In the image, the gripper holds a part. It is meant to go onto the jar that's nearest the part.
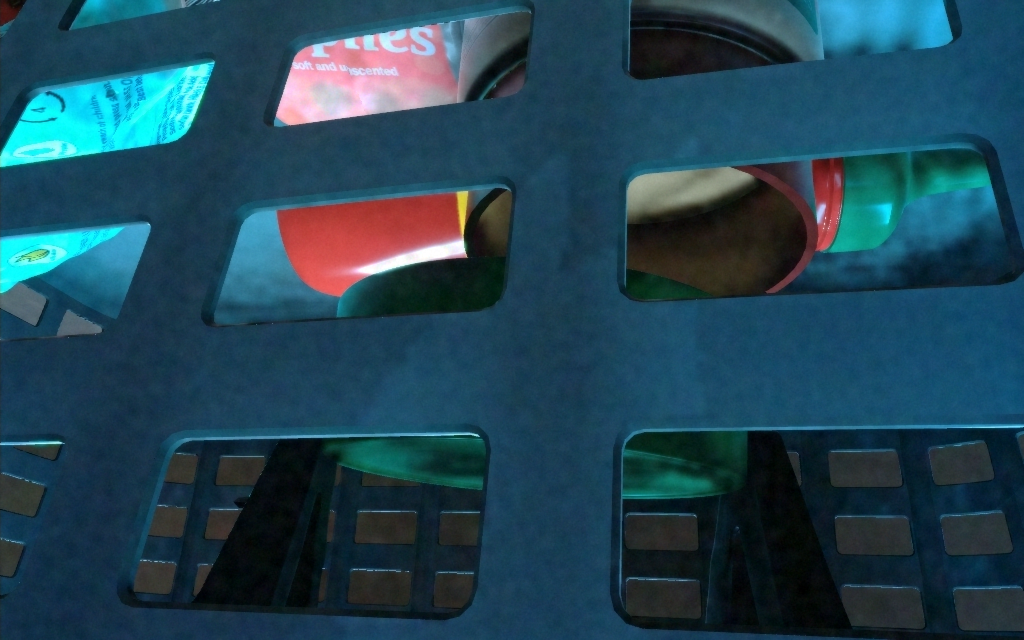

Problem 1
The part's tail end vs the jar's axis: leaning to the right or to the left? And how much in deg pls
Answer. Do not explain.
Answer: 1.1 degrees left
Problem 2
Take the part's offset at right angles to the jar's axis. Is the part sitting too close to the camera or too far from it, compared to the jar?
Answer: Too far
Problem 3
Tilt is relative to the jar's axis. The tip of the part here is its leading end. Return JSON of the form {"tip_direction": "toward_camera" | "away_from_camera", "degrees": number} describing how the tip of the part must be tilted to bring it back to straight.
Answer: {"tip_direction": "away_from_camera", "degrees": 7.2}
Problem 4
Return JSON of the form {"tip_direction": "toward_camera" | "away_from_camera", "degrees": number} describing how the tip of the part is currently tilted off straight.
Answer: {"tip_direction": "toward_camera", "degrees": 7.2}
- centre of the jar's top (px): (635, 253)
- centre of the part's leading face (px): (540, 331)
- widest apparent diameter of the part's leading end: 410 px
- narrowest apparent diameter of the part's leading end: 121 px
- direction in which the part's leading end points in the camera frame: [0.08, -0.95, 0.30]
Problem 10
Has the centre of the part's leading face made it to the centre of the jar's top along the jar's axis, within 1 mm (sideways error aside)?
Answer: no
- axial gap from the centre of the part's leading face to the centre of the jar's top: 14 mm
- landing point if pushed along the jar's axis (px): (544, 259)
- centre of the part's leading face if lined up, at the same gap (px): (634, 327)
